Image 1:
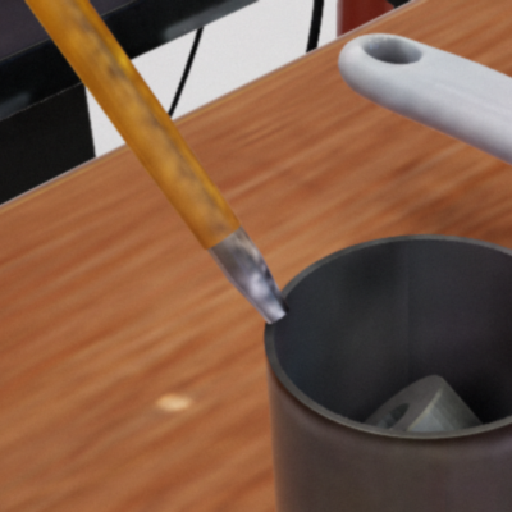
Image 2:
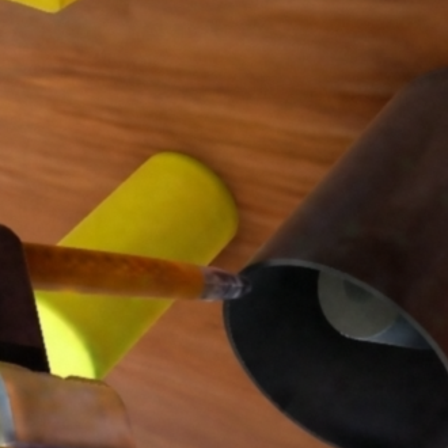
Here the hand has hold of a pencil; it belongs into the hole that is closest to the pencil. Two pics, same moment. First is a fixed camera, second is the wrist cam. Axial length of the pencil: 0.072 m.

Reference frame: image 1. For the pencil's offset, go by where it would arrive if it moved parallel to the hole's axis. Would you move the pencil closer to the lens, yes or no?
No

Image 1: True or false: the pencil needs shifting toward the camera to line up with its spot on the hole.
False

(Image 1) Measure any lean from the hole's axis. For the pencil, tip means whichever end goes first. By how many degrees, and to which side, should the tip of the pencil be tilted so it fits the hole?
7° to the right

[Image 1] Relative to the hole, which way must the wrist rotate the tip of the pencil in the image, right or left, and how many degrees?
Right, 7 degrees

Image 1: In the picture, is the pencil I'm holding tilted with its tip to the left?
Yes

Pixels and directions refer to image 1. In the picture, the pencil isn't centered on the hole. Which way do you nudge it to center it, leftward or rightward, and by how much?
Rightward, 1.8 mm

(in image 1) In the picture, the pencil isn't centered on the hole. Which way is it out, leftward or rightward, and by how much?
Leftward, 1.8 mm
